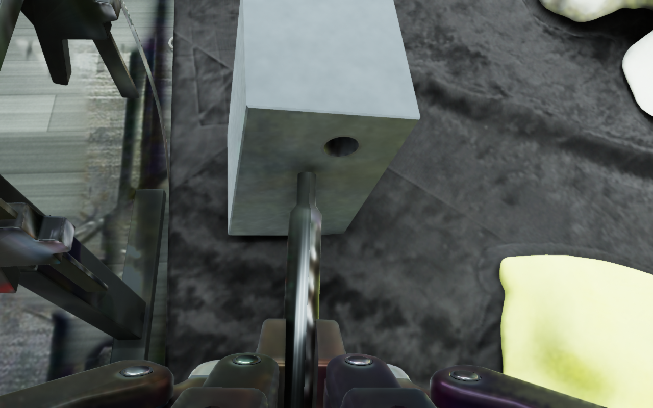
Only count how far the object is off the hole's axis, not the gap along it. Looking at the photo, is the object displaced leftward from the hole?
Yes
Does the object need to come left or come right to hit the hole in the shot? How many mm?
Right, 11 mm
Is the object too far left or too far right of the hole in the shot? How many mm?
Left, 11 mm
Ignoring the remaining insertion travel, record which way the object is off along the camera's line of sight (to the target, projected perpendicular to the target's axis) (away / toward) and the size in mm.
Away, 9 mm
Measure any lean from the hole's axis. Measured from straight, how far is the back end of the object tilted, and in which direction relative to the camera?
7°, away from the camera
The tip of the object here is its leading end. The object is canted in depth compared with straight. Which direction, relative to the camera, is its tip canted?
Toward the camera
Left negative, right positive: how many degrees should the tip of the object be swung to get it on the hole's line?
-7°
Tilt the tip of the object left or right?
Left
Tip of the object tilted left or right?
Right
